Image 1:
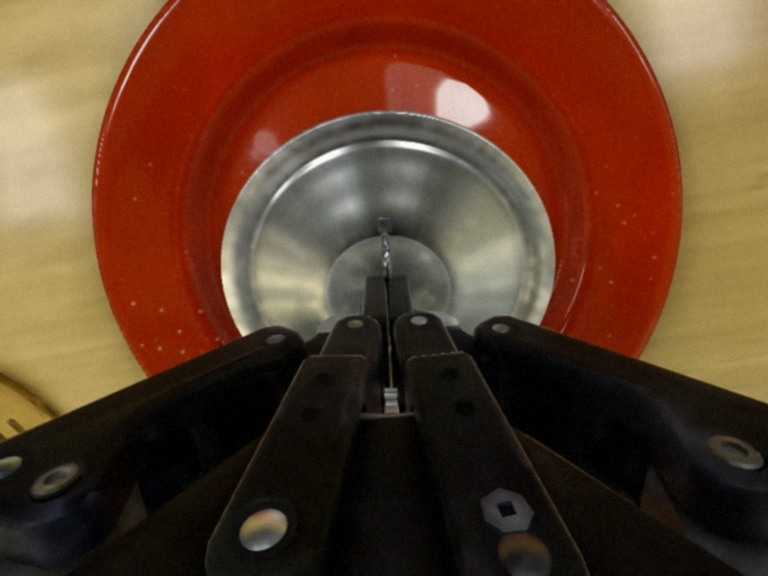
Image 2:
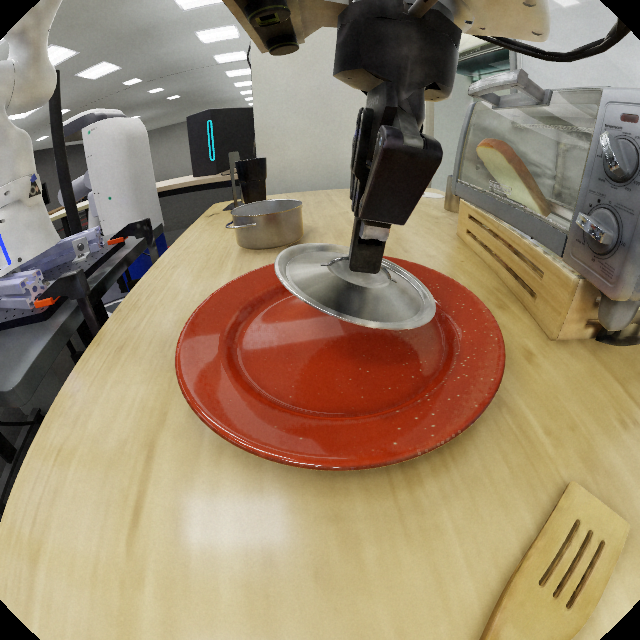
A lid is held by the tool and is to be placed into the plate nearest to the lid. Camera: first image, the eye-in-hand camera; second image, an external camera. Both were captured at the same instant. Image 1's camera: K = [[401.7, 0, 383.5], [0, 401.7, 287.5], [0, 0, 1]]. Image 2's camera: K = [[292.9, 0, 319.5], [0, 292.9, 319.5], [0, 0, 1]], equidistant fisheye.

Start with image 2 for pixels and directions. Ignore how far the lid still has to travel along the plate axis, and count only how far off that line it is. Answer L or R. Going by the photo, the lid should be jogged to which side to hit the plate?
L

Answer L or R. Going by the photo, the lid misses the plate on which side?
R

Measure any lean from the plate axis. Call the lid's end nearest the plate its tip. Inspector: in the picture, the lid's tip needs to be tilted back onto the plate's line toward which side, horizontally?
Right
